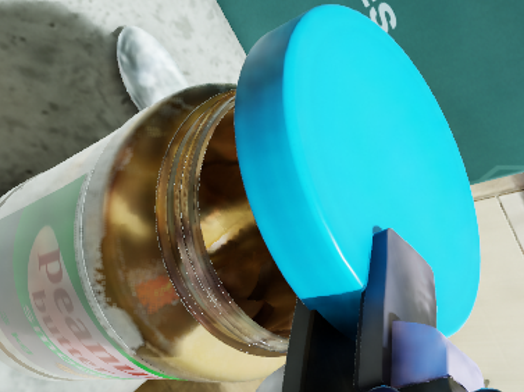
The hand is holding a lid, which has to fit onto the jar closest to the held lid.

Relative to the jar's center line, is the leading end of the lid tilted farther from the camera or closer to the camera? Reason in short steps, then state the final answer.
If it were straight, the lid would be seen about 49° from end-on
It's seen about 60° from end-on
Its tail end leans 60 - 49 = 11° farther from the camera, so its leading end points closer to the camera
Final answer: closer
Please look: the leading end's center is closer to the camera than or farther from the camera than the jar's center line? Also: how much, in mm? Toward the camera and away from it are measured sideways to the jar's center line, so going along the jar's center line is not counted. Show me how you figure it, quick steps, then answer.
Leading end at [356, 182], jar at [307, 208]
Gap along the axis ≈ 28.9 mm
Pushed straight on, it lands at [289, 202]
Its miss has a component of 15.2 px closer to the camera
Scale that way ≈ 2.31 px/mm
Offset = 15.2 / 2.31 = 6.6 mm
Final answer: 6.6 mm closer
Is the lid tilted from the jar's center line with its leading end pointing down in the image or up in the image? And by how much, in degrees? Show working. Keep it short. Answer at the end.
Leading end at [356, 182]
10 mm back along its center line: [385, 171]
If it were straight, that would be at [382, 175]
The difference has a component of 3.2 px up in the image
At about 3.63 px/mm, that's 3.2 / 3.63 = 0.9 mm
Its tail end leans asin(0.9 / 10) = 5° that way, so its leading end points down in the image
Final answer: 5° down
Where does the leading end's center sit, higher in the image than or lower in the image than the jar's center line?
higher
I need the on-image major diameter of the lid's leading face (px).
342
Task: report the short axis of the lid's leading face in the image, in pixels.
174
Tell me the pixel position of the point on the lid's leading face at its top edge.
[299, 27]
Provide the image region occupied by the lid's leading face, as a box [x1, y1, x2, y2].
[233, 27, 438, 352]
